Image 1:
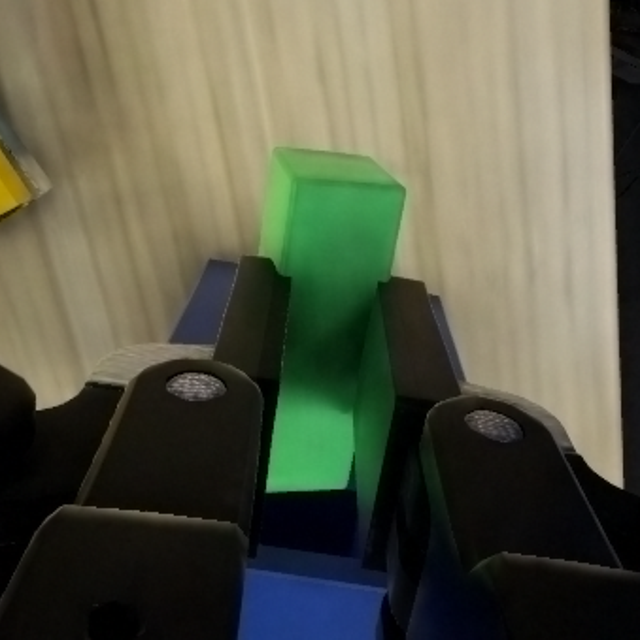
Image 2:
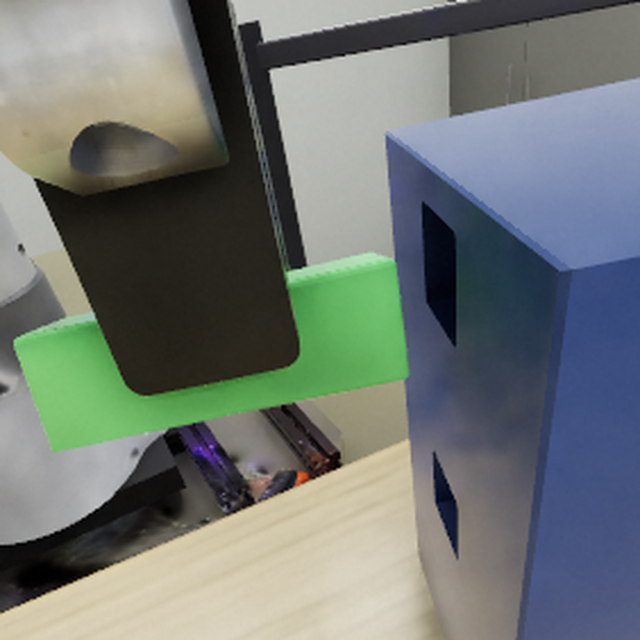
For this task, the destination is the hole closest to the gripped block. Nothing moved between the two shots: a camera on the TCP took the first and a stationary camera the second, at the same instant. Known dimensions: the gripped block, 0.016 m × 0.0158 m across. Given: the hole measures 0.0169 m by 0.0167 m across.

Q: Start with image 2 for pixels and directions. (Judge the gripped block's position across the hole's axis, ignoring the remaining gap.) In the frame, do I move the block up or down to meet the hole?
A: up

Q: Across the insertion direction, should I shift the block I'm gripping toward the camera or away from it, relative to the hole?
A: I should shift it away from the camera.

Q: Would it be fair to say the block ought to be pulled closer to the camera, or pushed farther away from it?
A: pushed

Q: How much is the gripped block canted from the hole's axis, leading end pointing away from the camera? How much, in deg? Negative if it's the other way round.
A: 0

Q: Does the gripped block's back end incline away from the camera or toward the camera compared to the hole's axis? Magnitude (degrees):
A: 0 degrees

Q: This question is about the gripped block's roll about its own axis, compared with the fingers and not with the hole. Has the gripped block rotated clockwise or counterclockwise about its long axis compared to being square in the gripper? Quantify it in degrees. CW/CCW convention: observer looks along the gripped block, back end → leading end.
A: Counterclockwise, 14 degrees

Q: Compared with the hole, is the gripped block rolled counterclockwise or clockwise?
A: Counterclockwise

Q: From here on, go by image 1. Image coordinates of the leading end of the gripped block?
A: (287, 463)

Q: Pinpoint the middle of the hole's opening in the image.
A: (314, 516)

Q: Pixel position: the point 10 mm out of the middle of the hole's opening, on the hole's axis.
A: (324, 464)

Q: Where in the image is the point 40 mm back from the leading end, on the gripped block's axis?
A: (327, 226)

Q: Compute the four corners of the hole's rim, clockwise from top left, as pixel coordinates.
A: (267, 477), (364, 492), (368, 560), (257, 544)

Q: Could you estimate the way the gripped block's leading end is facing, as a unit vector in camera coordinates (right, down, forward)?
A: [-0.16, 0.93, 0.33]

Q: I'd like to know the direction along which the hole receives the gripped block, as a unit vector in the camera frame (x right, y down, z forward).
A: [-0.16, 0.93, 0.34]

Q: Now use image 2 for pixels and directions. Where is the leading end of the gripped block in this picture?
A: (393, 311)

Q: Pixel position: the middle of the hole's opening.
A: (438, 272)

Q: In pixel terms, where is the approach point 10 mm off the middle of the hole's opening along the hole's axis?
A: (370, 286)

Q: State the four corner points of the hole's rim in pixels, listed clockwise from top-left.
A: (421, 198), (455, 233), (456, 350), (425, 301)

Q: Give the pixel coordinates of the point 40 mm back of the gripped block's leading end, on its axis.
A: (114, 368)

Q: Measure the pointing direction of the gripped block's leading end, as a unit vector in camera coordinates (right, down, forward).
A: [0.98, -0.19, -0.03]

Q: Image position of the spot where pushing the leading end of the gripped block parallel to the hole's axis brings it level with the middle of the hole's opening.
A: (450, 300)

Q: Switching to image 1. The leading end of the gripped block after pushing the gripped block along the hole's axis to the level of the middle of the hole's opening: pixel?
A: (280, 504)
